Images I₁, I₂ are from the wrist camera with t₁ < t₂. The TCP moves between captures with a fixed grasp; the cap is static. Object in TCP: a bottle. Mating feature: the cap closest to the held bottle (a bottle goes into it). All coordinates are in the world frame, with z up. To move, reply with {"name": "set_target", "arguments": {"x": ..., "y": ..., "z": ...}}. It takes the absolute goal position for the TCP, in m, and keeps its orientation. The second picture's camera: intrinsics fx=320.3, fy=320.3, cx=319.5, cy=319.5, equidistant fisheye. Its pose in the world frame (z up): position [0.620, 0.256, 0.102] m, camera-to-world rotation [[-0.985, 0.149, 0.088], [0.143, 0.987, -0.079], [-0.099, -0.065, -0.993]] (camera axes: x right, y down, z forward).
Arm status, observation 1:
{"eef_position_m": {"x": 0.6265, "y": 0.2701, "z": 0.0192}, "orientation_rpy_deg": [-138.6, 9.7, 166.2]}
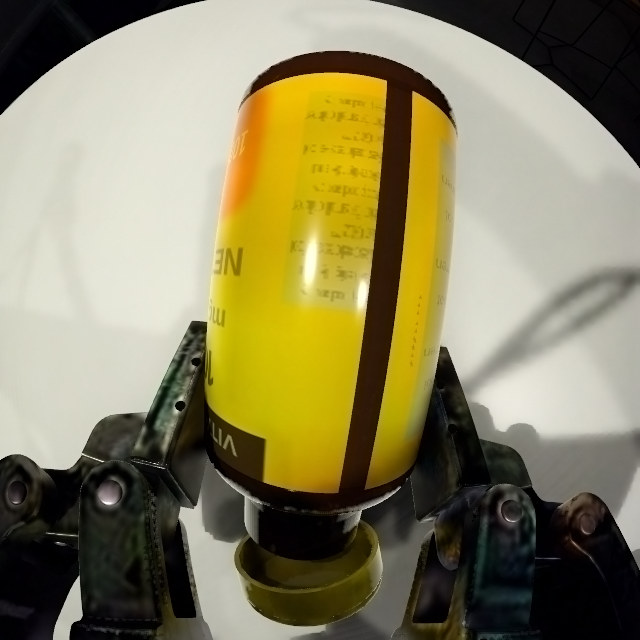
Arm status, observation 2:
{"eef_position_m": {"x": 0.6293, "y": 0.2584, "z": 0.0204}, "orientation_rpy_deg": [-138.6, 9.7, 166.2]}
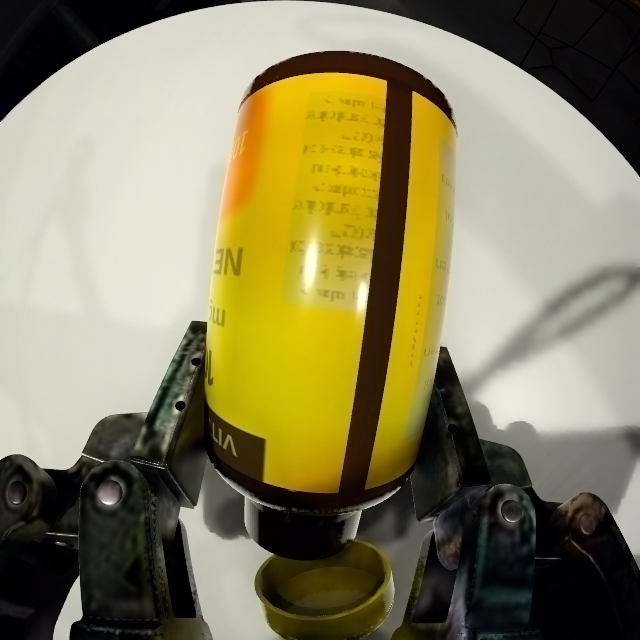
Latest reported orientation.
[-138.6, 9.7, 166.2]
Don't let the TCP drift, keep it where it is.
{"name": "set_target", "arguments": {"x": 0.6293, "y": 0.2584, "z": 0.0204}}
